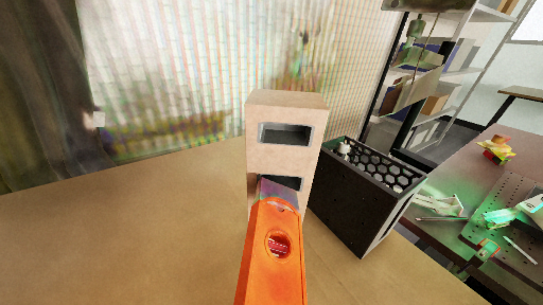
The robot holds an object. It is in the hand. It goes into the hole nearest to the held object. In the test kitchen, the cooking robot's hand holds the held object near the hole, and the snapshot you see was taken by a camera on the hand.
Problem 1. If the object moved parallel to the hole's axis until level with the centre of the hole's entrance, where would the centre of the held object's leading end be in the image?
(277, 181)
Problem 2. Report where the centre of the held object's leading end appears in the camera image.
(277, 185)
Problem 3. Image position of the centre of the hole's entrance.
(279, 182)
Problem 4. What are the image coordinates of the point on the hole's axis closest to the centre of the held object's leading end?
(279, 186)
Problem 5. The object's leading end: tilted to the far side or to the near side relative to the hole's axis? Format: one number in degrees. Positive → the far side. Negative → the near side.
-5
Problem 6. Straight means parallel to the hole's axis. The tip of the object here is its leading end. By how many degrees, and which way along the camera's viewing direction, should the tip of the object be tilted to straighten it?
5° away from the camera
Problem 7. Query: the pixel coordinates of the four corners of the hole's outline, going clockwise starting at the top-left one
(259, 173), (302, 177), (299, 191), (259, 188)
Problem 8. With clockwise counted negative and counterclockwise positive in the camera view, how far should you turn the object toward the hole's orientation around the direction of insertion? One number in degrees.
+25°
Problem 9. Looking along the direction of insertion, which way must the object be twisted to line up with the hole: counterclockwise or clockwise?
counterclockwise
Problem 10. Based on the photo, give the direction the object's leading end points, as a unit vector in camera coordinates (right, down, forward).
[0.07, -0.62, 0.78]
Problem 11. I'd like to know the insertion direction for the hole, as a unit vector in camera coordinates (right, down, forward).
[0.06, -0.55, 0.83]
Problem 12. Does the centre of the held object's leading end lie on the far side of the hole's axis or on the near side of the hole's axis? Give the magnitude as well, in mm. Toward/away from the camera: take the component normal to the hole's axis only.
1.8 mm to the near side
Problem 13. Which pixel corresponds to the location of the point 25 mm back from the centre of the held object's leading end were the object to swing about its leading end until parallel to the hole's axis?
(276, 204)
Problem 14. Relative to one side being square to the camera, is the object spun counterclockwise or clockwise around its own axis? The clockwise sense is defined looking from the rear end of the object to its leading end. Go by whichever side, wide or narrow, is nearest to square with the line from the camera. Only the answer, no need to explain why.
Clockwise
